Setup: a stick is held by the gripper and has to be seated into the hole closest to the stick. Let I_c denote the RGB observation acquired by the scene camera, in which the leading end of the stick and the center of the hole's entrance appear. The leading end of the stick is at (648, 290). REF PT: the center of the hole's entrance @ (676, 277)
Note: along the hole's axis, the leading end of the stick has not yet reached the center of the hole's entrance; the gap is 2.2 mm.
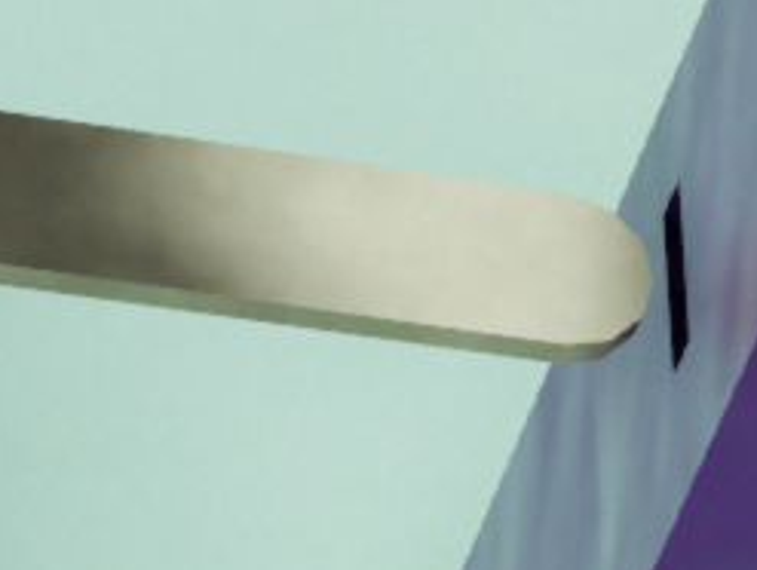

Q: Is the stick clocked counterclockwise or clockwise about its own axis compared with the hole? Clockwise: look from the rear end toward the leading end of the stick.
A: Clockwise

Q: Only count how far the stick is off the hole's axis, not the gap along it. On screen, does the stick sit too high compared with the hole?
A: No

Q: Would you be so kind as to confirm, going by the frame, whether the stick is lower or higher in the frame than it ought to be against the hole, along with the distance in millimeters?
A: Lower, 0.9 mm

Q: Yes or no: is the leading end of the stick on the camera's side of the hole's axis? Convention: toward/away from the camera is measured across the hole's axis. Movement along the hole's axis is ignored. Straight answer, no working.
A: Yes

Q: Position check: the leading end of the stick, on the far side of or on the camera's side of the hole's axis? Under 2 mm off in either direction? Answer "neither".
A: Camera's side

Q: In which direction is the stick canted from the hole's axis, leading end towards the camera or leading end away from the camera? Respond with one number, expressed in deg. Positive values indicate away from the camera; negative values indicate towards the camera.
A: 0

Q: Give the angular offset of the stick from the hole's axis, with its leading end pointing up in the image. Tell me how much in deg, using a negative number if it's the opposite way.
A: -1
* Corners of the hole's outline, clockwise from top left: (678, 179), (689, 340), (673, 376), (663, 215)
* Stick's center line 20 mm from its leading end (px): (285, 238)
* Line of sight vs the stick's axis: 77 degrees
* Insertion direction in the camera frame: [0.95, 0.12, 0.29]
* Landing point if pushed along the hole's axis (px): (688, 295)
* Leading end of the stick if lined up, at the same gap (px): (636, 272)
